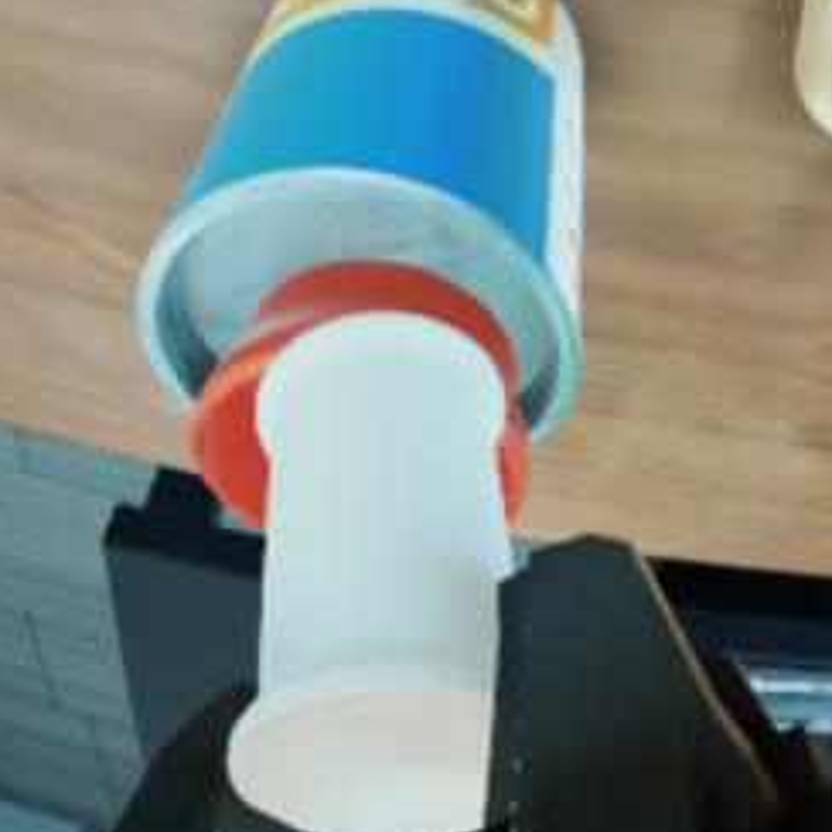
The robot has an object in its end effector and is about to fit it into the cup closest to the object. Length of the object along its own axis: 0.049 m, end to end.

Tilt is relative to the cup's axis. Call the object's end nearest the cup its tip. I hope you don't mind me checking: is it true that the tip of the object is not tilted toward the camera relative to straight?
Yes
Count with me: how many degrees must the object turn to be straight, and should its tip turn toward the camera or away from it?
9 degrees, toward the camera.
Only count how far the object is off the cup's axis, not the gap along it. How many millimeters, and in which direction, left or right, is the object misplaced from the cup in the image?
1 mm, right
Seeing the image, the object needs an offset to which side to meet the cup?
The left
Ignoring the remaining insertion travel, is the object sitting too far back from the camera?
No.
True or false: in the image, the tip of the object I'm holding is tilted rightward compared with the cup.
False
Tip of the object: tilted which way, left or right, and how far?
10° to the left
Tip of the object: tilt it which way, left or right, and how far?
10° to the right
